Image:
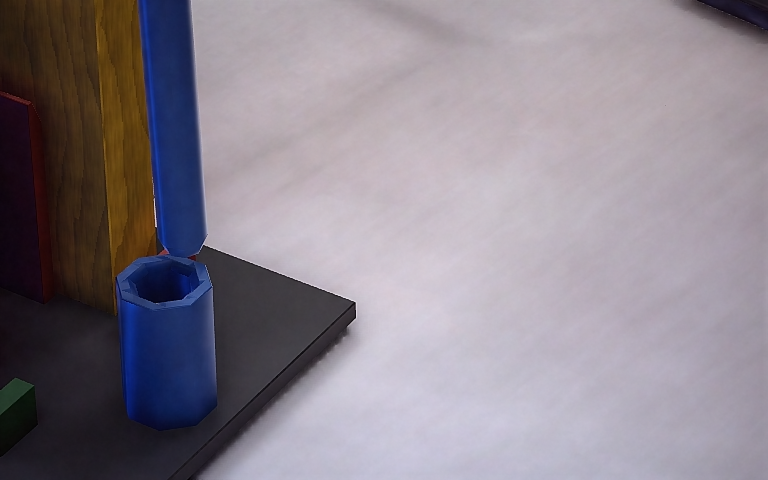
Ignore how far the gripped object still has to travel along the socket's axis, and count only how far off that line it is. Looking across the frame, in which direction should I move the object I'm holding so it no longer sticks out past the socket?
To the left.
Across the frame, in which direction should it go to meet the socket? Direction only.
left
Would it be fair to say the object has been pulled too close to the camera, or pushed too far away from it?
pulled
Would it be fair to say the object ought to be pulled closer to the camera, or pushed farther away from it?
pushed
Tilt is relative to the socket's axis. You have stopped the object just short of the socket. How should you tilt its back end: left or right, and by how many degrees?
Right, 1.5°
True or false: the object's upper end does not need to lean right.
false
